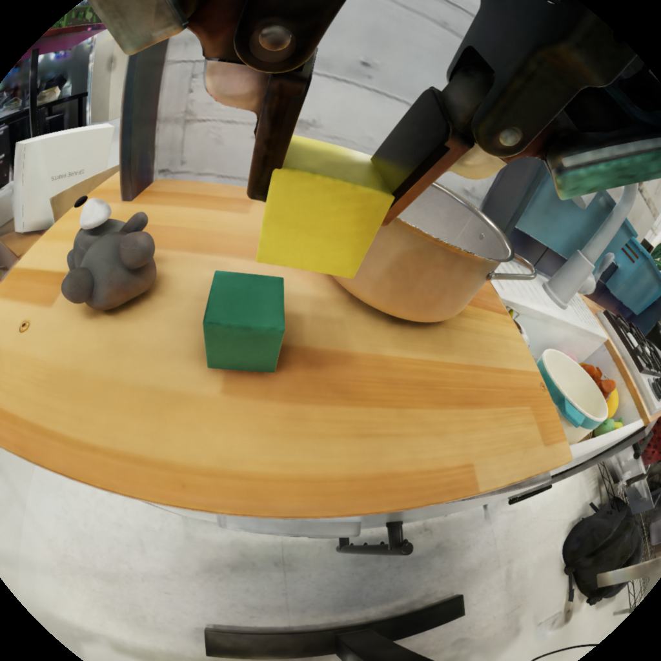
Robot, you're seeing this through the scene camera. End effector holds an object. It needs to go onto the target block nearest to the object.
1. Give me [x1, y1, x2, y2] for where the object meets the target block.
[140, 120, 440, 420]
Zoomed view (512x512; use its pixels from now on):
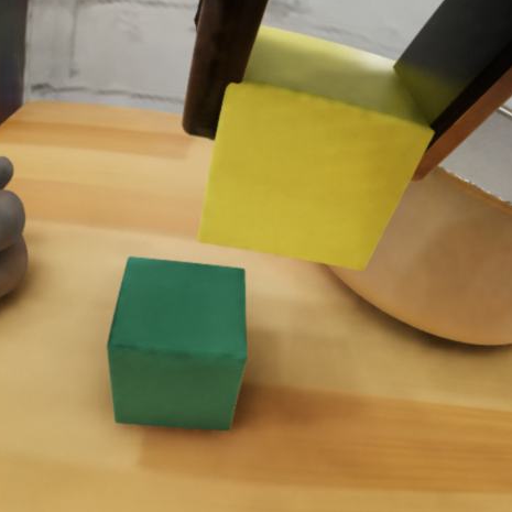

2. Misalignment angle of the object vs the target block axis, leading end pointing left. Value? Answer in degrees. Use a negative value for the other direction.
1.1

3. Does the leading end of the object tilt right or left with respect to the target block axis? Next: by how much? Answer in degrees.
Left, 1.1°

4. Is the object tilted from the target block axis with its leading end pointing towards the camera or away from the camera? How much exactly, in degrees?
Away, 5.1°

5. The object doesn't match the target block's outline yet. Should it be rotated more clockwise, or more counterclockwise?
It should be rotated more counterclockwise.

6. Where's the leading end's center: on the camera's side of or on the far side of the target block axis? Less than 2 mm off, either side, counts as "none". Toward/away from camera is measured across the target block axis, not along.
none

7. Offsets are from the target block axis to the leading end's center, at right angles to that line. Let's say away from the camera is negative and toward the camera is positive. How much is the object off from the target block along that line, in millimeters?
-0.9 mm

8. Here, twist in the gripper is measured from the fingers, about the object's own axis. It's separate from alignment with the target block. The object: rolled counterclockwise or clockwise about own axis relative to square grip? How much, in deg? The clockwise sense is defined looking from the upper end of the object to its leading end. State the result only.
Clockwise, 1.8°

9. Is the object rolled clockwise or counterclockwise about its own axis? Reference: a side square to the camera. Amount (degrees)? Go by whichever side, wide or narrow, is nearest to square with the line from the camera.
Counterclockwise, 10.0°
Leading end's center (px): (283, 206)
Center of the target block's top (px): (181, 302)
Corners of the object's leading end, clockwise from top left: (215, 153), (348, 180), (363, 273), (196, 243)
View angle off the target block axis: 46.3°
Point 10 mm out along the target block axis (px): (185, 267)
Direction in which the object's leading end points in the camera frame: [-0.30, 0.56, 0.77]
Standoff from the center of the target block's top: 28.2 mm
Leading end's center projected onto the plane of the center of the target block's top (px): (255, 311)
